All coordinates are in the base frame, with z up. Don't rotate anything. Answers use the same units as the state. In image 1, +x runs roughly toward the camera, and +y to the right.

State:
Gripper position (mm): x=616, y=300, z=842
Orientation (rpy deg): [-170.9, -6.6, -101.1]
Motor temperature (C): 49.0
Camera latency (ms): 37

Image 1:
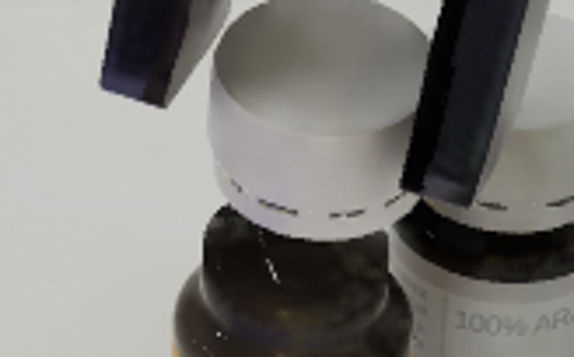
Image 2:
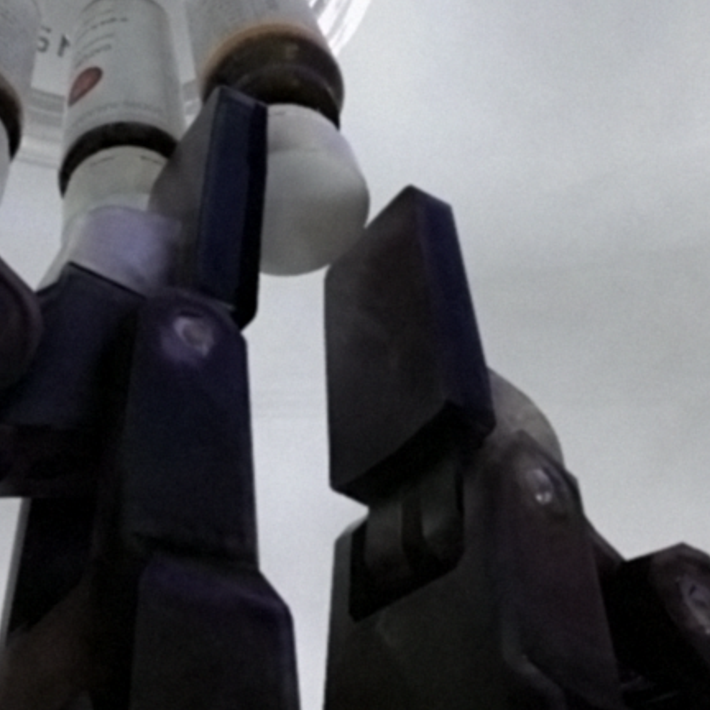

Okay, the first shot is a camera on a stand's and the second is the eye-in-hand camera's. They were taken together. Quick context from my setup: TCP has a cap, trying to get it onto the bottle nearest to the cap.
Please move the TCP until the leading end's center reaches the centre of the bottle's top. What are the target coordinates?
x=617, y=298, z=833
